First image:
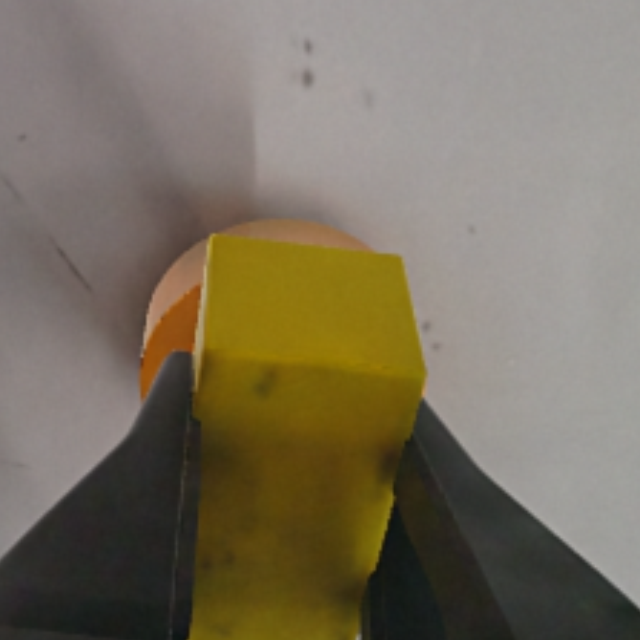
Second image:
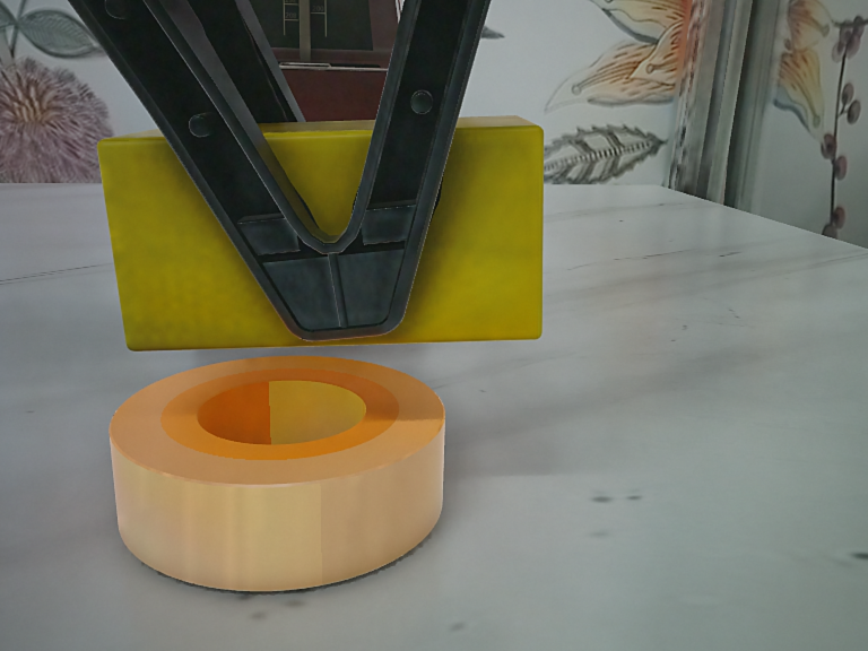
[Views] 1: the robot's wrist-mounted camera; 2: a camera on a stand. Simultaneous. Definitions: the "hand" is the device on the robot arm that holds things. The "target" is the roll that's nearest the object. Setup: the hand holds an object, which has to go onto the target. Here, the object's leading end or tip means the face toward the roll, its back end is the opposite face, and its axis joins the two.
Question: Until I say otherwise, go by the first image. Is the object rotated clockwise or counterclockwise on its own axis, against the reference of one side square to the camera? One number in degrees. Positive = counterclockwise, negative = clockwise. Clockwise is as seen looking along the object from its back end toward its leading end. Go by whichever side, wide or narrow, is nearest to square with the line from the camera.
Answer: -9.8

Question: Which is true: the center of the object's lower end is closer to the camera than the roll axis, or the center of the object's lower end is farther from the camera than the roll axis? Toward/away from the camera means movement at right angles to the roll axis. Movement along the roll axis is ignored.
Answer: closer

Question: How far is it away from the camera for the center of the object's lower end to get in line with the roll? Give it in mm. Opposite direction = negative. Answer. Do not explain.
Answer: 9.8

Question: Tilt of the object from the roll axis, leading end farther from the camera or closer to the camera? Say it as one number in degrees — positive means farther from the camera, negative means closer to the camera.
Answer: -3.1
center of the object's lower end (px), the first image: [279, 390]
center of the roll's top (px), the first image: [281, 386]
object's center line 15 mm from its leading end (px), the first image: [281, 453]
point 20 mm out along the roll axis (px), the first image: [285, 459]
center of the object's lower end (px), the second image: [344, 317]
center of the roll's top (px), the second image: [283, 408]
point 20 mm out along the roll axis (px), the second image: [279, 284]
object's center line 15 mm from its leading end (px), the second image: [338, 221]
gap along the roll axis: 14.5 mm
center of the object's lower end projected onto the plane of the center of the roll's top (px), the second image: [345, 404]
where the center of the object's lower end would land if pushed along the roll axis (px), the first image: [277, 340]

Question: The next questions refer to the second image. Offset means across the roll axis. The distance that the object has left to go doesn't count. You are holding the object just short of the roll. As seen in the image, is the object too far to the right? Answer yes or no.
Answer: Yes

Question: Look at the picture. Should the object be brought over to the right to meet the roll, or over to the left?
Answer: left
